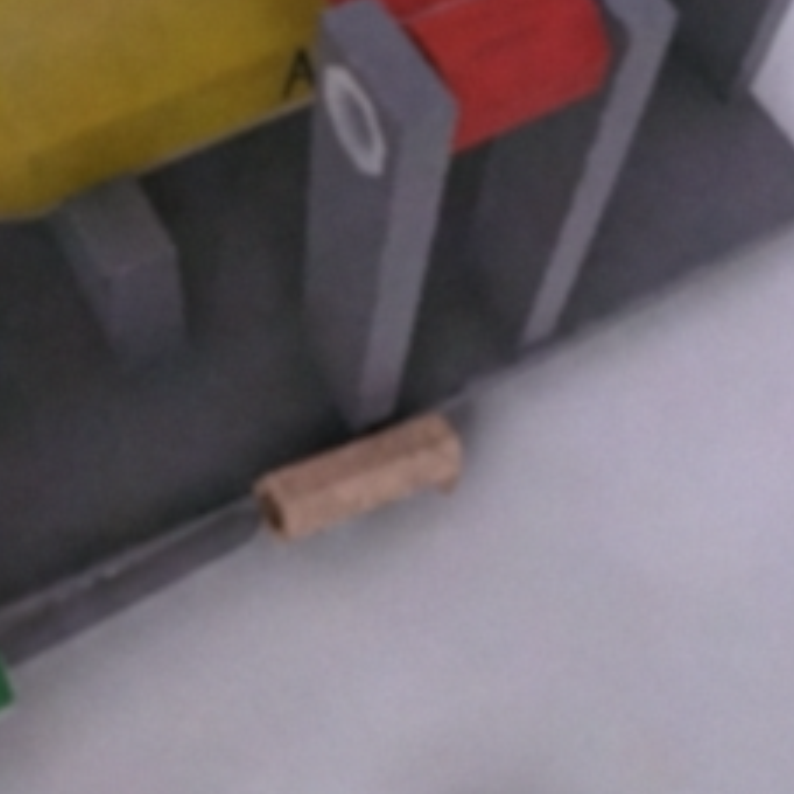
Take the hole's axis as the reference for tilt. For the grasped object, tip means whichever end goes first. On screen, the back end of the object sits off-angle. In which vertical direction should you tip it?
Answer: Up
